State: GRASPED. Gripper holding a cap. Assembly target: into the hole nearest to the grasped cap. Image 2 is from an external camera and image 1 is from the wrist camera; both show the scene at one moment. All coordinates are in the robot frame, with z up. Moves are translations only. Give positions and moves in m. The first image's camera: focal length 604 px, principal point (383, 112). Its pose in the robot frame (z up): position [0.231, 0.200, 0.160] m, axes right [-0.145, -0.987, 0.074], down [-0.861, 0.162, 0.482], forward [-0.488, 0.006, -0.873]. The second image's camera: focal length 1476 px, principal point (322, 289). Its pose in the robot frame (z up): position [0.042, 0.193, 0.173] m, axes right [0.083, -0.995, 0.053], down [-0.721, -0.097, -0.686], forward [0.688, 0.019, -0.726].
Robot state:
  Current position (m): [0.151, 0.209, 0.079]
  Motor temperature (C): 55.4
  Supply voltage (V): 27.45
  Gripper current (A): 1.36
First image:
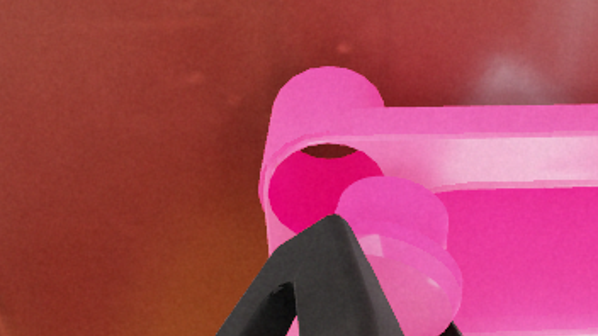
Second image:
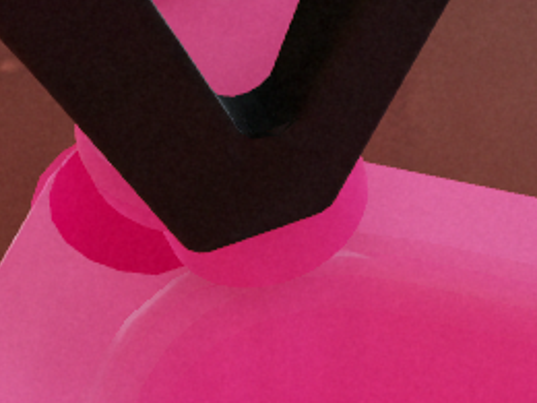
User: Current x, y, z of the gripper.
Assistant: [0.151, 0.209, 0.079]
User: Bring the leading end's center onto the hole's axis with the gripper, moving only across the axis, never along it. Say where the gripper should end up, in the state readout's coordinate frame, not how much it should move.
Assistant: [0.155, 0.221, 0.079]
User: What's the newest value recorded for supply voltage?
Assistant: 27.45 V
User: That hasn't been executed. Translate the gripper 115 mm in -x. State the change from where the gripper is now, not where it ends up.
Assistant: [-0.115, 0.000, 0.000]
